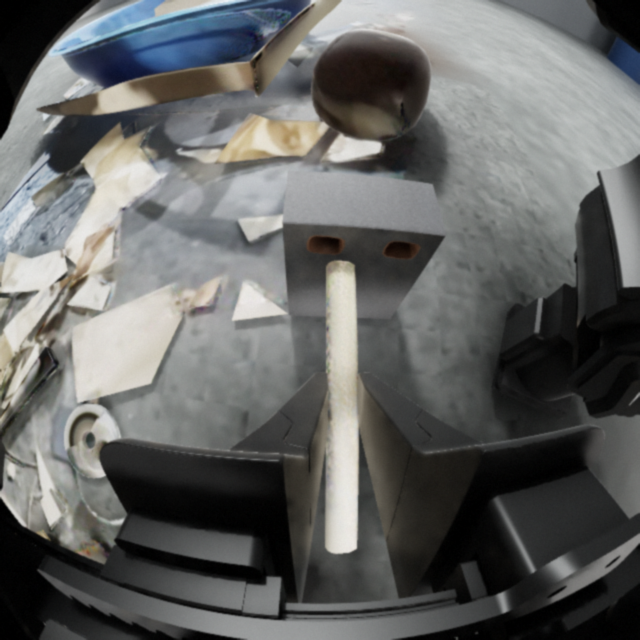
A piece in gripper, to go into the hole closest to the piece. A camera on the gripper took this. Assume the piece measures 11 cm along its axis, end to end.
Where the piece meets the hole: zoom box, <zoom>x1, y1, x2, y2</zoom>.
<zoom>280, 210, 430, 360</zoom>
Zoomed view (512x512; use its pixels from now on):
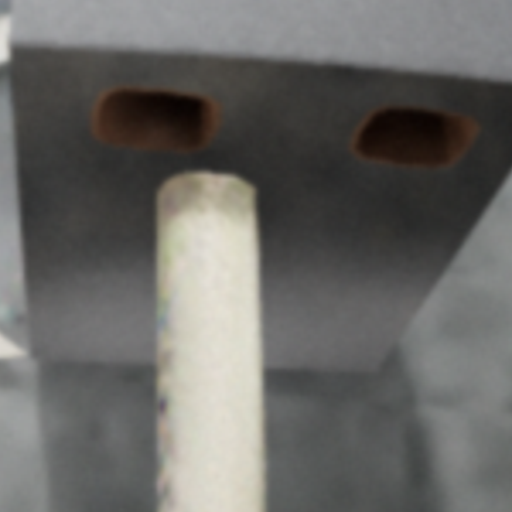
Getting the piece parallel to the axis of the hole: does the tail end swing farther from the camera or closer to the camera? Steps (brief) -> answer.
If it were straight, the piece would be seen about 58° from end-on
It's seen about 64° from end-on
Its tail end leans 64 - 58 = 6° farther from the camera, so its leading end points closer to the camera
Final answer: closer
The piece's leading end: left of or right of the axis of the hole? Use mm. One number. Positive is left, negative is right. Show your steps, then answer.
Leading end at (205, 185), hole at (155, 120)
Gap along the axis ≈ 8.1 mm
Pushed straight in, it lands at (204, 129)
Its miss has a component of 48.4 px right
Scale that way ≈ 8.33 px/mm
Offset = 48.4 / 8.33 = 5.8 mm
Final answer: -5.8
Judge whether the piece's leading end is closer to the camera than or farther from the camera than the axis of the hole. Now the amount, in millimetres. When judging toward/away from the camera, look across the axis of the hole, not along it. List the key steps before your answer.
Leading end at (205, 185), hole at (155, 120)
Gap along the axis ≈ 8.1 mm
Pushed straight in, it lands at (204, 129)
Its miss has a component of 8.8 px farther from the camera
Scale that way ≈ 4.77 px/mm
Offset = 8.8 / 4.77 = 1.8 mm
Final answer: farther, 1.8 mm
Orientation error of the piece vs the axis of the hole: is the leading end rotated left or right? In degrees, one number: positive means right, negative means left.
0
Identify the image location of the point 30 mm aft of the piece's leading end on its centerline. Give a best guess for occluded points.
(209, 436)
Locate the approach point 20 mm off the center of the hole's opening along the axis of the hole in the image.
(154, 268)
